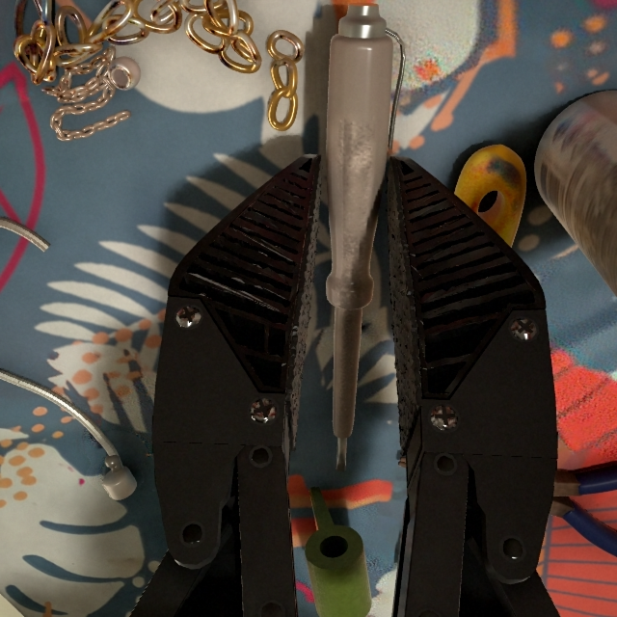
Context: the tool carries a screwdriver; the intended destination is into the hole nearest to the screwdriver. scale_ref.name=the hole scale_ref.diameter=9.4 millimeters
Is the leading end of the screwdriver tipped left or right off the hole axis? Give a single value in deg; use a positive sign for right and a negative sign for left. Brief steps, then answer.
Leading end at (340, 470)
50 mm back along its center line: (347, 332)
If it were straight, that would be at (318, 330)
The difference has a component of 28.2 px right
At about 3.63 px/mm, that's 28.2 / 3.63 = 7.8 mm
Its tail end leans asin(7.8 / 50) = 9° that way, so its leading end points left
Answer: -9
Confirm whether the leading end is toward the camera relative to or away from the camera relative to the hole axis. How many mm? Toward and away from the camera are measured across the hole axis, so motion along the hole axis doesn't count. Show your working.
Leading end at (340, 470), hole at (333, 546)
Gap along the axis ≈ 30.1 mm
Pushed straight in, it lands at (352, 541)
Its miss has a component of 1.9 px away from the camera
Scale that way ≈ 2.3 px/mm
Offset = 1.9 / 2.3 = 0.8 mm
Answer: away, 0.8 mm
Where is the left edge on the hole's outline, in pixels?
(319, 548)
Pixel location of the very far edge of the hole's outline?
(332, 535)
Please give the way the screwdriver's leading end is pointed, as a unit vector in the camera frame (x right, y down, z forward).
[-0.01, 0.87, 0.49]
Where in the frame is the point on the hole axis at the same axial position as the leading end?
(321, 475)
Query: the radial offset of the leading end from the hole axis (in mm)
6.3 mm
